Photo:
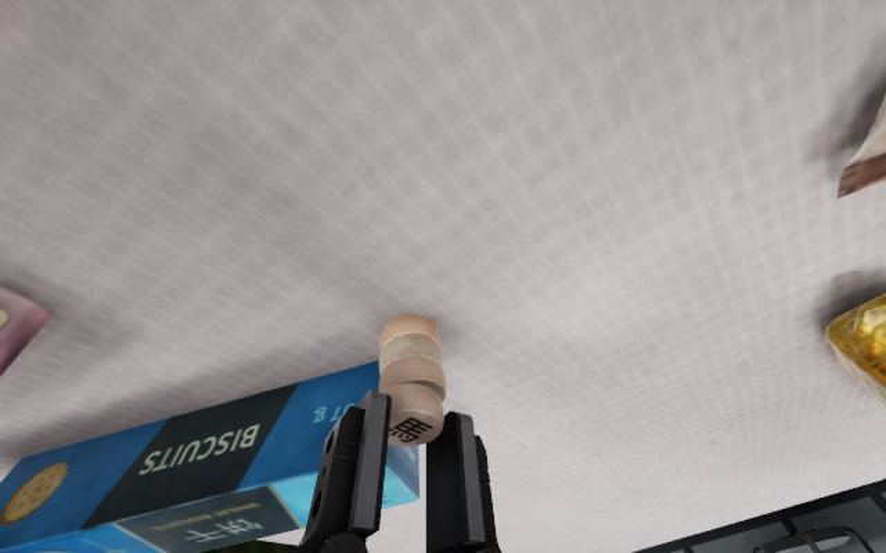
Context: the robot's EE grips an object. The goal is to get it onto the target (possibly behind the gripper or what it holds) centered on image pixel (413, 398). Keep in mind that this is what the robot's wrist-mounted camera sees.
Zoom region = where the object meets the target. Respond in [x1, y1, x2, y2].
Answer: [340, 360, 490, 510]
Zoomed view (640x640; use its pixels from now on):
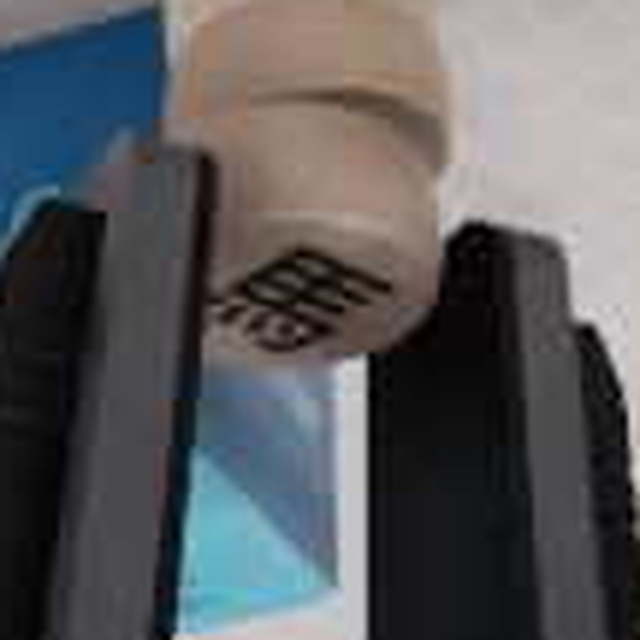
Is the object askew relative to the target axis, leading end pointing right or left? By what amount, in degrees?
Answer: 3° right
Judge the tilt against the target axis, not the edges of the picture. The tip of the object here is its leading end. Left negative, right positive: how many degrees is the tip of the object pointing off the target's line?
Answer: 3°
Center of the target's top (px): (313, 167)
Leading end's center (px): (288, 182)
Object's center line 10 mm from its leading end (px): (286, 294)
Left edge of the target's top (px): (169, 180)
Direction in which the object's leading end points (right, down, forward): [-0.06, -0.63, 0.78]
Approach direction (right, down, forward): [-0.12, -0.65, 0.75]
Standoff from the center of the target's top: 2.2 mm
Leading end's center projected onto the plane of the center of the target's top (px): (287, 159)
